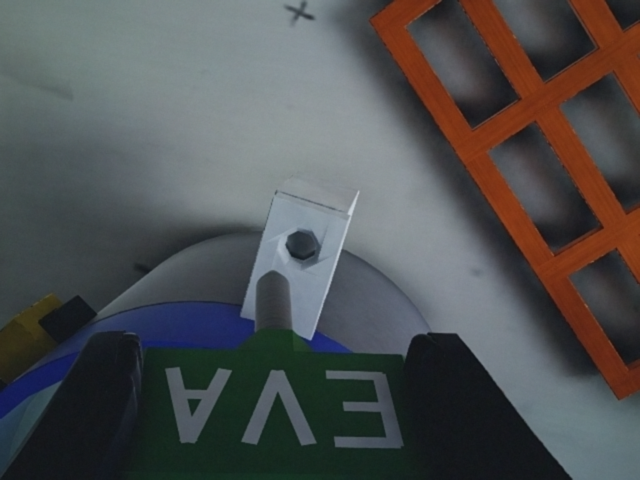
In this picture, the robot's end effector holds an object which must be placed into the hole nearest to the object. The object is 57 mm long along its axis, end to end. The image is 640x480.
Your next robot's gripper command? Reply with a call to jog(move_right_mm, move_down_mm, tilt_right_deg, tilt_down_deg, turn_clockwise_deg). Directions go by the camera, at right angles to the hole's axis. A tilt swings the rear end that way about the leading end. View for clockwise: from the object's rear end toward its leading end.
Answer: jog(-1.4, 4.6, -12, -10, 0)
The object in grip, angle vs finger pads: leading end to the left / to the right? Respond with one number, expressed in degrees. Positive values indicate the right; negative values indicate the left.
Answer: 2
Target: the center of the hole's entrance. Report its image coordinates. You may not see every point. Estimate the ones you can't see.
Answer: [298, 248]
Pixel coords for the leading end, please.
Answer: [272, 274]
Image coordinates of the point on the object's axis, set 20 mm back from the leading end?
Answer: [273, 334]
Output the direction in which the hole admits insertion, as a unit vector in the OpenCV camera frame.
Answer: [0.14, -0.24, 0.96]
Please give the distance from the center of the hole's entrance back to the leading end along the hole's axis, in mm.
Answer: 35.2
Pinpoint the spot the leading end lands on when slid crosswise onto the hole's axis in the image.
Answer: [265, 298]
